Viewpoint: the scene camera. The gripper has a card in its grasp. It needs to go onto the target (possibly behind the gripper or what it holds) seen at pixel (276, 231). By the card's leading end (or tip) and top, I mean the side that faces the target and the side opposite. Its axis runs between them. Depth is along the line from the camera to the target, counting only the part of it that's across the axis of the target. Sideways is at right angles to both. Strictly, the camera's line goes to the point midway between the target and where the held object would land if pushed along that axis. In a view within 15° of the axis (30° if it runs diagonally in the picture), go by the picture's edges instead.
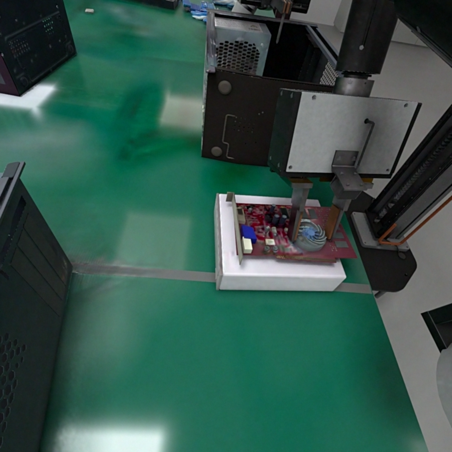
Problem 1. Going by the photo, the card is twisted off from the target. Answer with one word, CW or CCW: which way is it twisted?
CCW
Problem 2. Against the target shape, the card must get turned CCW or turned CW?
CW
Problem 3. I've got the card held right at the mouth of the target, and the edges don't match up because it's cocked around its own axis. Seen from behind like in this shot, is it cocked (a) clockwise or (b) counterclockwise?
b
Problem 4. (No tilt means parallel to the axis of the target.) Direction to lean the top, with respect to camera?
Toward the camera.
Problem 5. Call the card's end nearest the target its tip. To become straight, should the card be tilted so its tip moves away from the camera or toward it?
It should be tilted so its tip moves away from the camera.
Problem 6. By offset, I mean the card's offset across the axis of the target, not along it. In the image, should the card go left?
Yes
